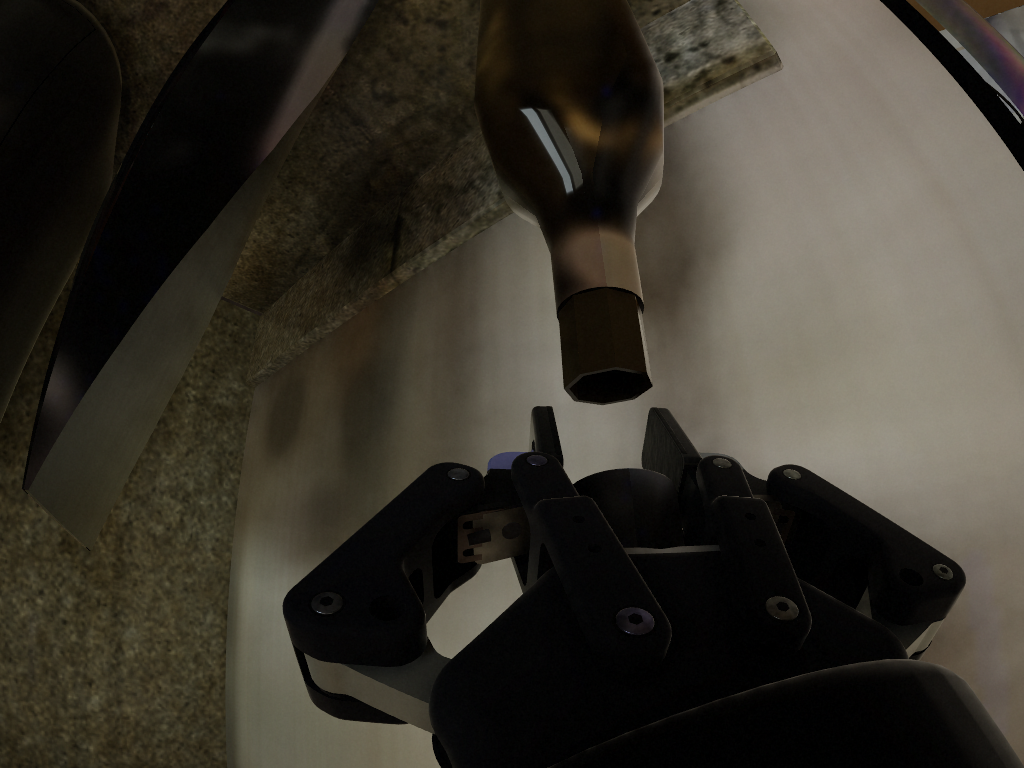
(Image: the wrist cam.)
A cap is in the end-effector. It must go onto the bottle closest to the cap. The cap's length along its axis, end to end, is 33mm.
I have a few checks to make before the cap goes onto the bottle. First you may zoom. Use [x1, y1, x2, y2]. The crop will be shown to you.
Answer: [450, 320, 760, 630]
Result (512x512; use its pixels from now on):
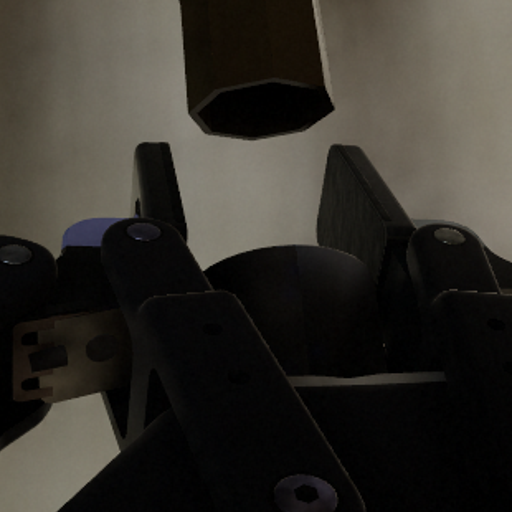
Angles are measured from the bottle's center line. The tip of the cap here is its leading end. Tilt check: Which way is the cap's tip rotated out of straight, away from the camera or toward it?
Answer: The tip is rotated 14° away from the camera.
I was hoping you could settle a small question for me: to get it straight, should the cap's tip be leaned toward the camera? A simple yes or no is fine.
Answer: Yes
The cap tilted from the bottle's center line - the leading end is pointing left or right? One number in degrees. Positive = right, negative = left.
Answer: -1
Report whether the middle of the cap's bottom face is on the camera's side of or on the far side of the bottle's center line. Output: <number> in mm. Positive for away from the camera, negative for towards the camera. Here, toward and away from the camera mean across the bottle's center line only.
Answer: 3.7
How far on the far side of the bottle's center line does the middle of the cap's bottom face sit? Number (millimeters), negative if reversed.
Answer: 3.7
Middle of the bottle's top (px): (262, 112)
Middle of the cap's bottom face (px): (279, 287)
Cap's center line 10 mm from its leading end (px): (284, 342)
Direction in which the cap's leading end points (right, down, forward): [0.02, -0.78, 0.63]
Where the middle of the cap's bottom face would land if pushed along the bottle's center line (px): (264, 120)
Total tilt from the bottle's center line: 14°
